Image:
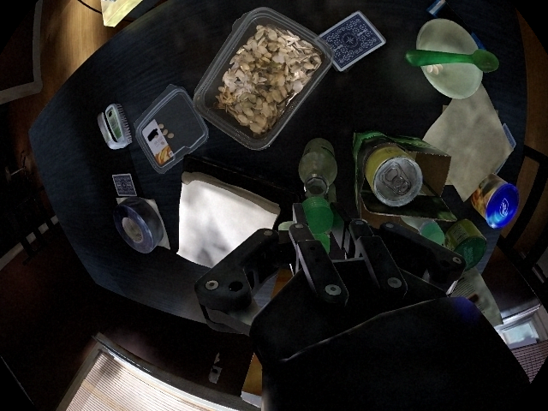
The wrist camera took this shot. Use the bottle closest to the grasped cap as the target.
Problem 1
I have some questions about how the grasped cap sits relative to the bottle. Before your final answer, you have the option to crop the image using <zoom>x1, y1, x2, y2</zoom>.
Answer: <zoom>260, 160, 360, 260</zoom>
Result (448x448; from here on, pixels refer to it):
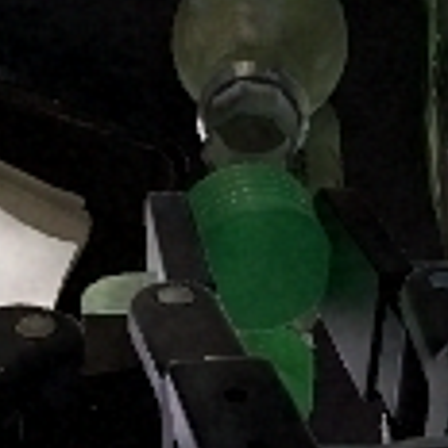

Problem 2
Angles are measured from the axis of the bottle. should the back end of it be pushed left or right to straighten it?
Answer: left

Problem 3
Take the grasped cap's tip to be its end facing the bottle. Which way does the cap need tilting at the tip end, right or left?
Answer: Right
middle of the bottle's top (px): (249, 149)
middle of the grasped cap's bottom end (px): (243, 223)
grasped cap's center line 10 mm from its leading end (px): (253, 250)
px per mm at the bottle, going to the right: 4.7
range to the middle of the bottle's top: 20.5 cm
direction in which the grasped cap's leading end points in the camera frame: [-0.01, -0.46, 0.89]
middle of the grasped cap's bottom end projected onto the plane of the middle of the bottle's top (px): (250, 151)
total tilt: 13°
